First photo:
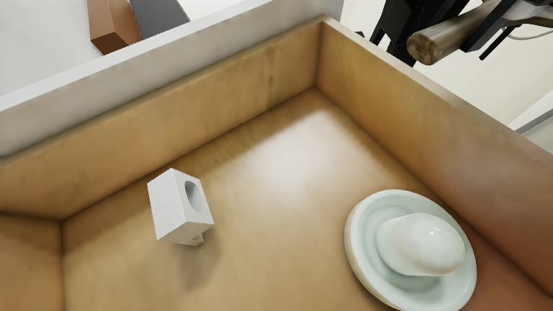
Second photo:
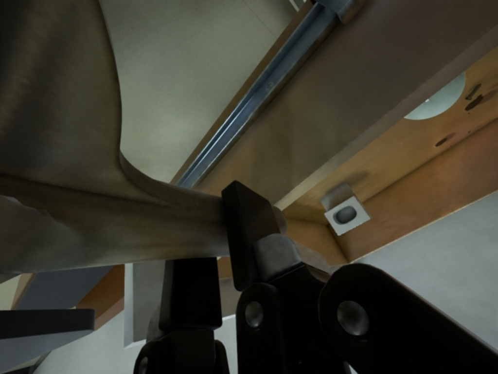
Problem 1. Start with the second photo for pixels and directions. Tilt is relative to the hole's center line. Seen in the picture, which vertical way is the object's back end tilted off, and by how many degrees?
Up, 7.7°

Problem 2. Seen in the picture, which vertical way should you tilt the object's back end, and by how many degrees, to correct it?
Down, 7.7°

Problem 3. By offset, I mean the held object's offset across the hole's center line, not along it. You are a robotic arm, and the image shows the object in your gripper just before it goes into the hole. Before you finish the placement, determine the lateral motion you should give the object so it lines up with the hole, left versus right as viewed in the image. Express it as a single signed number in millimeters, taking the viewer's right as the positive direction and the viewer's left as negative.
+3.0 mm
